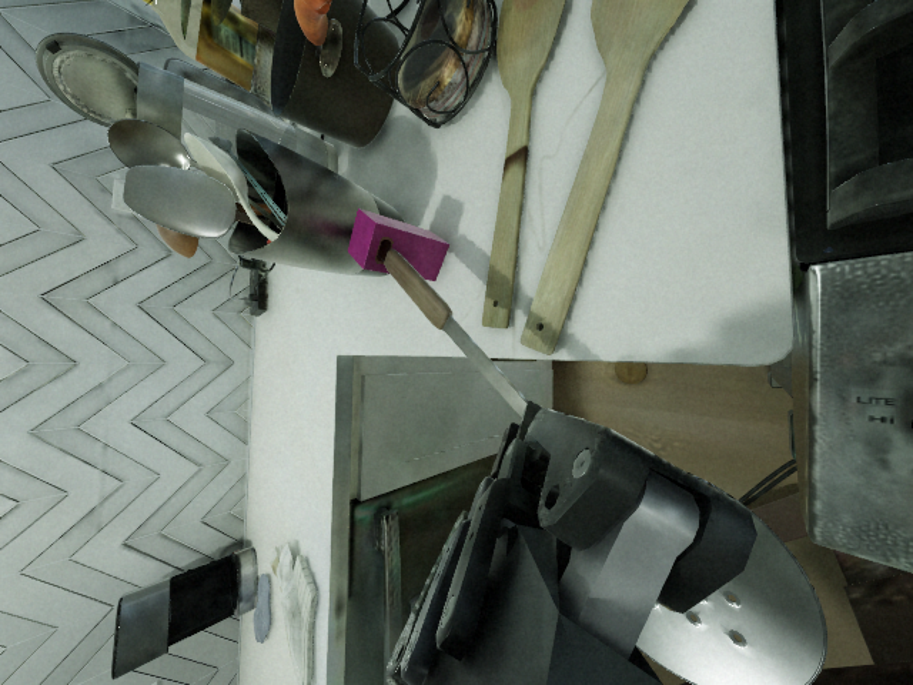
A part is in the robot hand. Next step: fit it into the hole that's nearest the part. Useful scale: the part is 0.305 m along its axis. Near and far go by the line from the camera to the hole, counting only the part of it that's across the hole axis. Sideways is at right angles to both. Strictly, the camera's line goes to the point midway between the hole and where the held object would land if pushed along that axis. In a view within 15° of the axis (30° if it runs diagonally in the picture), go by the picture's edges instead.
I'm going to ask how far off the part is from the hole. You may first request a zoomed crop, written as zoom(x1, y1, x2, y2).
zoom(320, 210, 470, 360)
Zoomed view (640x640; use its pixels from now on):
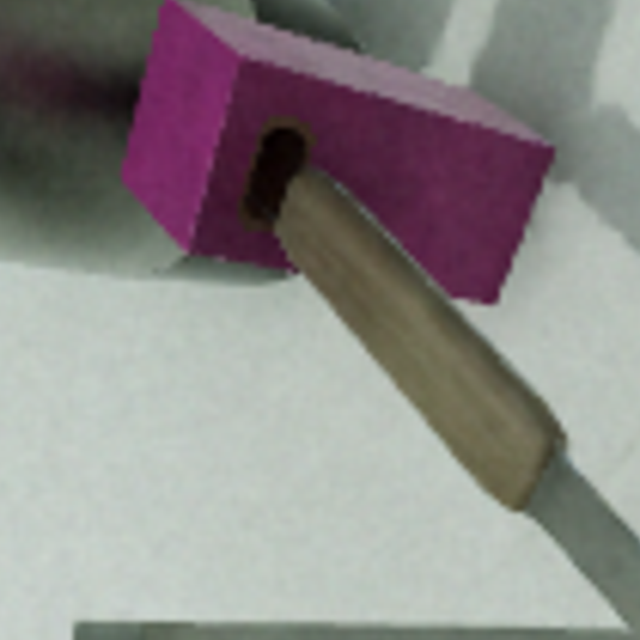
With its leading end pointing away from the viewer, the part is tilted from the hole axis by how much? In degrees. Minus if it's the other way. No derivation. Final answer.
-4
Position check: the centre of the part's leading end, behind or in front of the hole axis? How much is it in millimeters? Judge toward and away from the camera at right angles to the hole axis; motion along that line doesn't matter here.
behind, 5 mm
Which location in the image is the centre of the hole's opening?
(275, 176)
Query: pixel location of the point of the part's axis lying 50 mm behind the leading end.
(412, 328)
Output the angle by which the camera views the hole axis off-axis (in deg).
32 degrees
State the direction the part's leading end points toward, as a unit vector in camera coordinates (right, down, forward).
[-0.56, -0.64, 0.53]
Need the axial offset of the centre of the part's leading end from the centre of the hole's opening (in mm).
4 mm
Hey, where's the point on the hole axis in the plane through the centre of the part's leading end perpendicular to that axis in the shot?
(283, 183)
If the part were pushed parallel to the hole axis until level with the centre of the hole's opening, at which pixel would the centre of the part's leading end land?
(288, 192)
